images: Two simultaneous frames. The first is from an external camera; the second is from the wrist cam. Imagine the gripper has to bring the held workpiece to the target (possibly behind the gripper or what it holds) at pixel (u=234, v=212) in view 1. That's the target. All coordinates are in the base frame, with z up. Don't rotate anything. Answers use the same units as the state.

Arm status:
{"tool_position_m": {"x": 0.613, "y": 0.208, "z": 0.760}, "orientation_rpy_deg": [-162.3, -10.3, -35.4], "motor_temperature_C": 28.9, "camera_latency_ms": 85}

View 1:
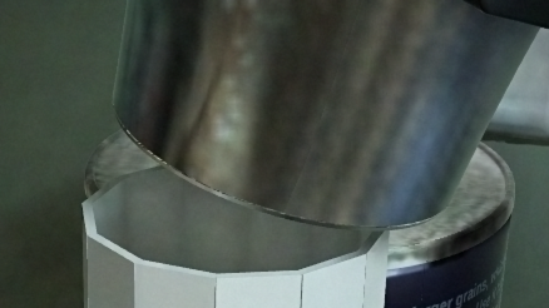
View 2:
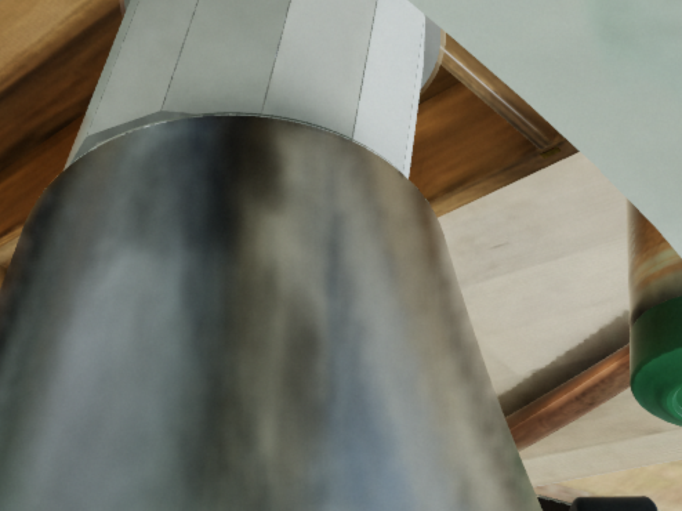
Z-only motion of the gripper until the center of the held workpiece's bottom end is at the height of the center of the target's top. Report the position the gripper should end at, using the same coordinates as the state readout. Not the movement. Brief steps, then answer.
Now at {"x": 0.613, "y": 0.208, "z": 0.760}
Move by {"x": 0.000, "y": 0.000, "z": -0.010}
x: 0.613 + 0.000 = 0.613
y: 0.208 + 0.000 = 0.208
z: 0.760 - 0.010 = 0.750
Final answer: {"x": 0.613, "y": 0.208, "z": 0.750}
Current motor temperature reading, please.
28.9 C
